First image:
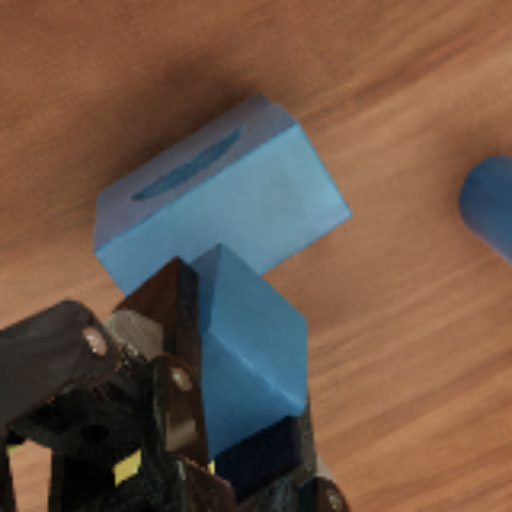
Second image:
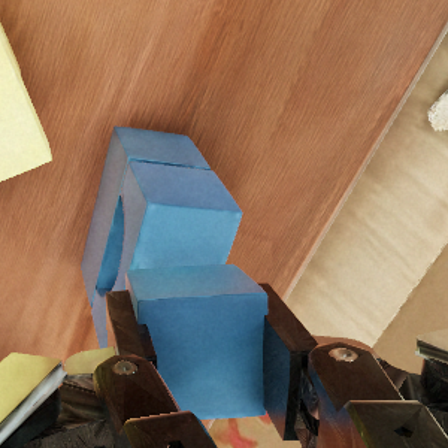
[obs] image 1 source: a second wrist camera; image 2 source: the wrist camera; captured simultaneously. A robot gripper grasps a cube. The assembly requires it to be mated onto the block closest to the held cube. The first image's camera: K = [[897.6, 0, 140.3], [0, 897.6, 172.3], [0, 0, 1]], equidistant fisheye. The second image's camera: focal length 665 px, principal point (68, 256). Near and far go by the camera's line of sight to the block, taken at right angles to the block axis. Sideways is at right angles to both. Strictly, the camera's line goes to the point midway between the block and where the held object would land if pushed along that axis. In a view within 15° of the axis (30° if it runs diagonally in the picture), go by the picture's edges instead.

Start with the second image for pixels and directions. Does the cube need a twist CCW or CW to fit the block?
It needs a 12.1° twist CW.

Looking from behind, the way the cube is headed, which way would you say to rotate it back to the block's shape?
Clockwise.

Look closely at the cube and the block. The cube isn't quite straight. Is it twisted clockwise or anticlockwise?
anticlockwise

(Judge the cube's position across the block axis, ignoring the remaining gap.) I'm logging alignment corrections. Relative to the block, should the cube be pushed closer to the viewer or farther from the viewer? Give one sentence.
It should be pushed farther from the viewer.

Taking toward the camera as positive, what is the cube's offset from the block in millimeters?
11.2 mm

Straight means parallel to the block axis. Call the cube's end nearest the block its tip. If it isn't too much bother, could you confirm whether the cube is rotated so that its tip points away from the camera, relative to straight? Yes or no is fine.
Yes

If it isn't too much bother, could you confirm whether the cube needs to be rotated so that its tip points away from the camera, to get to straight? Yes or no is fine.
No

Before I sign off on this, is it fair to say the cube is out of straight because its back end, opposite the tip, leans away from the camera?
No
